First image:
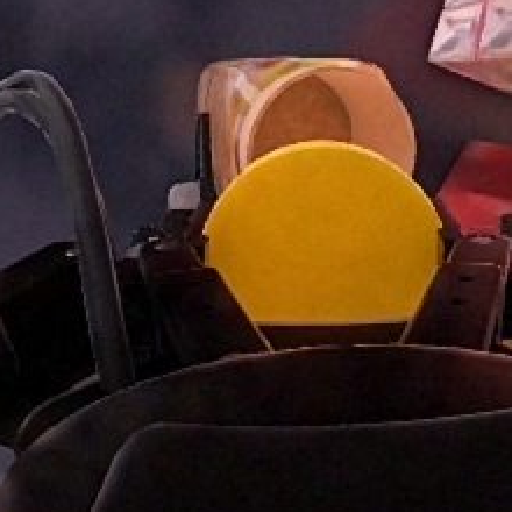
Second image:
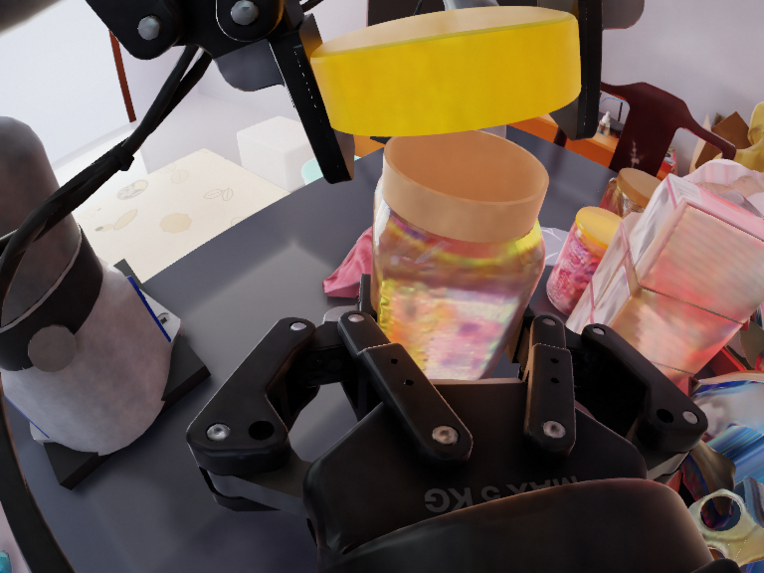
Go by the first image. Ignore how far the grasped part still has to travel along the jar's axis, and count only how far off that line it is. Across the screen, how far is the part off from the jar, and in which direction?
13.1 mm to the left
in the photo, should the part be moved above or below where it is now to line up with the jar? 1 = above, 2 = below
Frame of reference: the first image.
1
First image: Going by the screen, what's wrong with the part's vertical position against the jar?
It's low
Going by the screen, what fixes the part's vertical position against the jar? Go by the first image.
Bring it higher
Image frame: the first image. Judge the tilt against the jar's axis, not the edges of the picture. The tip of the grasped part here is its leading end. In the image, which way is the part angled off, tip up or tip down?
Tip down
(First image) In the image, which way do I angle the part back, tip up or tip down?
Tip up
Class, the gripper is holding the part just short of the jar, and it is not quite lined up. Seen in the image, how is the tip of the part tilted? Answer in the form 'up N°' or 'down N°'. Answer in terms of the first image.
down 2°
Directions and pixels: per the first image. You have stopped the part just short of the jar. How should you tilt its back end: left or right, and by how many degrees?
Right, 16°
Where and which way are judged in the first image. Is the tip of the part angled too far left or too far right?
Too far right
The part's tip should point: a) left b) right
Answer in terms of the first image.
a
